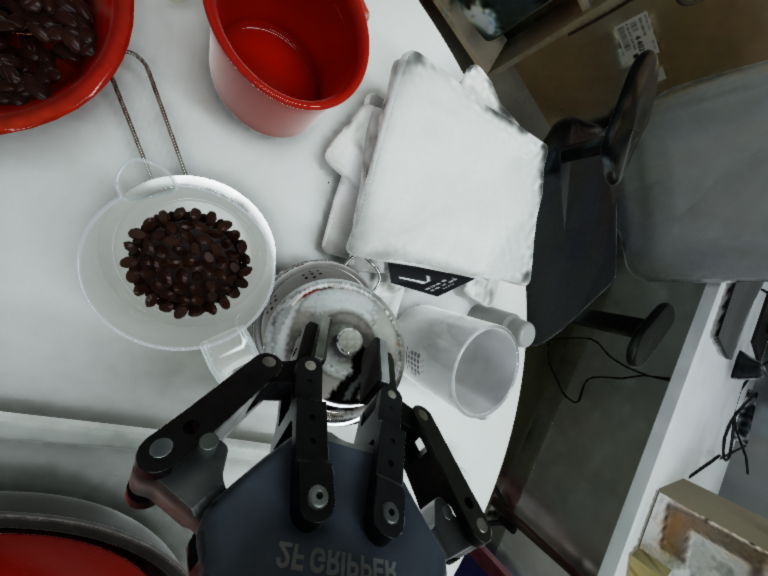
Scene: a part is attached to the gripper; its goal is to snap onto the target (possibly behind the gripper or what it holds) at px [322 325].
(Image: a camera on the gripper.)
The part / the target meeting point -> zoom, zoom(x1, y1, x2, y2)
zoom(180, 200, 480, 500)
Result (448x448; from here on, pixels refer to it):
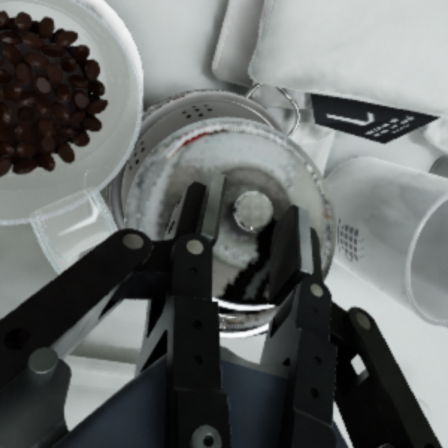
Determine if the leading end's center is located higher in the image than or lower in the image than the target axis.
Lower
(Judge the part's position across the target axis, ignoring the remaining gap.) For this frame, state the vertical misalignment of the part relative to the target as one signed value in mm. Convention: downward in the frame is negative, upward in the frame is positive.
-5 mm
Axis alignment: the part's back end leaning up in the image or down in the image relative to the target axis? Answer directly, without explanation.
Up
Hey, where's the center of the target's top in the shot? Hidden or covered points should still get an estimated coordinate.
(213, 187)
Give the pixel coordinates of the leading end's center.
(240, 219)
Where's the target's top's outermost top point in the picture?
(210, 90)
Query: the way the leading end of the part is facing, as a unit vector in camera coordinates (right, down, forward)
[-0.44, 0.35, 0.82]
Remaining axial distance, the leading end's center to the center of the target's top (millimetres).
41 mm
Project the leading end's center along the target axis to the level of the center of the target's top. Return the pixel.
(210, 196)
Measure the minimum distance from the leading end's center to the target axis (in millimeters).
5 mm
